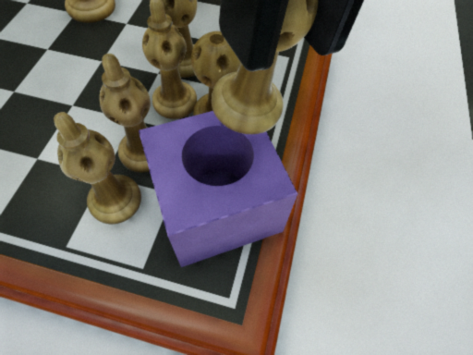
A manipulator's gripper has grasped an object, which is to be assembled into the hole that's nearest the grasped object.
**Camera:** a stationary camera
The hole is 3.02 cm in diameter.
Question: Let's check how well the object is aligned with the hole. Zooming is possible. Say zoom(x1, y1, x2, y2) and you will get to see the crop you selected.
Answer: zoom(150, 20, 350, 220)
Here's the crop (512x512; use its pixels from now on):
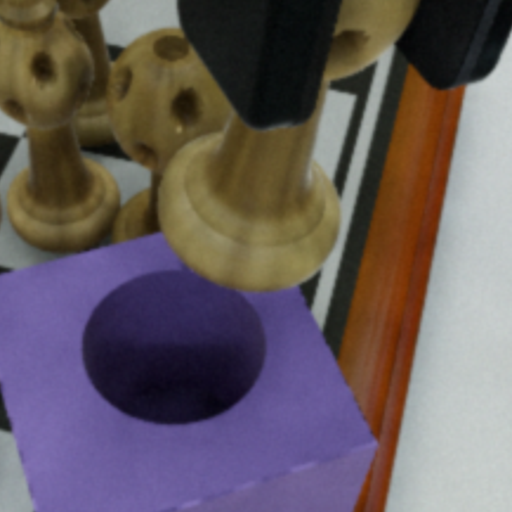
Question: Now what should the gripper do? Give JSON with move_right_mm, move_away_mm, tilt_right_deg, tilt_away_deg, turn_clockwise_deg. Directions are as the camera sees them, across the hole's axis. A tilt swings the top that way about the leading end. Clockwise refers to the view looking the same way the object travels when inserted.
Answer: {"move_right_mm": -10.9, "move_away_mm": -9.0, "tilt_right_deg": -9, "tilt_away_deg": 1, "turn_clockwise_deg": 0}
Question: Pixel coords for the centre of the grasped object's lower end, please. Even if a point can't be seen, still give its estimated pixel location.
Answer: [245, 222]
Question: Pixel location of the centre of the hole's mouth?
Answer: [174, 343]
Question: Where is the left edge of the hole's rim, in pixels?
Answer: [81, 341]
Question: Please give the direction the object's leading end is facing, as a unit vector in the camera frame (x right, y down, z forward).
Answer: [-0.18, 0.48, 0.86]
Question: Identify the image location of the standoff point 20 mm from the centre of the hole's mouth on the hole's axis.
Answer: [171, 265]
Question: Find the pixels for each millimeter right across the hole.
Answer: 6.1
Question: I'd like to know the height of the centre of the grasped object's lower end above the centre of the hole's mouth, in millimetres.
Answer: 19.4
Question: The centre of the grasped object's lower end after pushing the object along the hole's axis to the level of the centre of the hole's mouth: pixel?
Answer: [240, 300]
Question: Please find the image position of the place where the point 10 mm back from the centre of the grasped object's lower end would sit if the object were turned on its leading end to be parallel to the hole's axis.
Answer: [249, 174]
